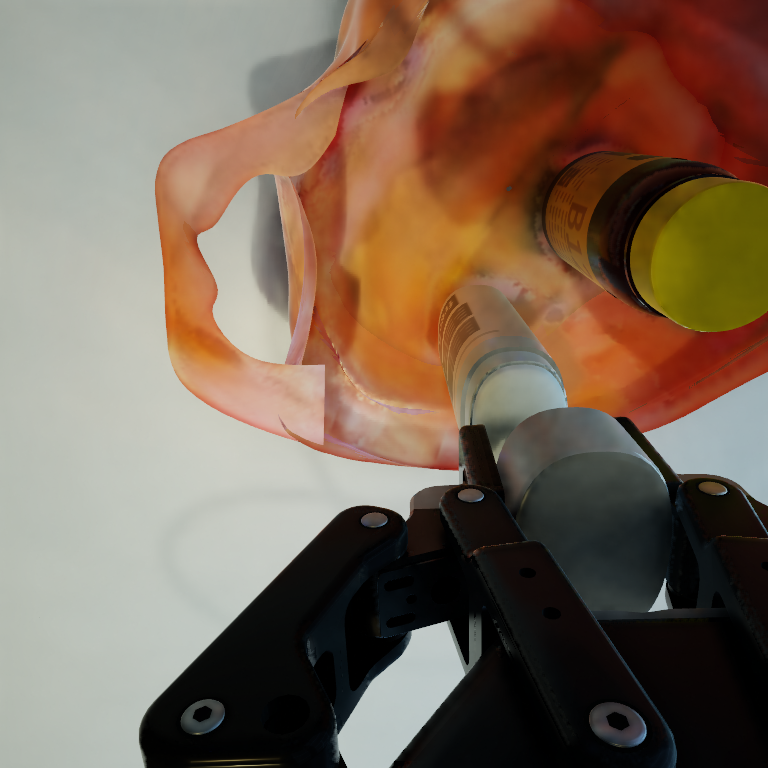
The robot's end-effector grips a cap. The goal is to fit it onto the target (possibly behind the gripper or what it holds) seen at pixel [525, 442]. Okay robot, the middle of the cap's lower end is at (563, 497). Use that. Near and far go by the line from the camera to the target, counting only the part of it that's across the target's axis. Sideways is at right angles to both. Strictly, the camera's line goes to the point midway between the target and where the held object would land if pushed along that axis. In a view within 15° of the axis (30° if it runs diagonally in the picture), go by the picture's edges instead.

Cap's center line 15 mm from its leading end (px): (582, 535)
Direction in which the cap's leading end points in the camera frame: [0.00, -0.34, 0.94]
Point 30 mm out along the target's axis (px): (552, 498)
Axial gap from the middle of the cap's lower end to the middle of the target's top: 36.2 mm
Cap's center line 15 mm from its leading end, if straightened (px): (583, 536)
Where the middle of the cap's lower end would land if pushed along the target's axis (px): (528, 429)
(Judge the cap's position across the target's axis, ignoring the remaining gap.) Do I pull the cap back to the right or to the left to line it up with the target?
left
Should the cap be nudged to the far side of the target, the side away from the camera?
Yes
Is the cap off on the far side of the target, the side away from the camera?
No
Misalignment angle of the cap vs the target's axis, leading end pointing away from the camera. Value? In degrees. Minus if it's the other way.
1
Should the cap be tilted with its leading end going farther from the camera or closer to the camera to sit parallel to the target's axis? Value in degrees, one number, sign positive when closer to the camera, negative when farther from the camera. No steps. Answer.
1
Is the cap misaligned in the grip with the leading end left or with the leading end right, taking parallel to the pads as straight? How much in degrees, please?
2 degrees left
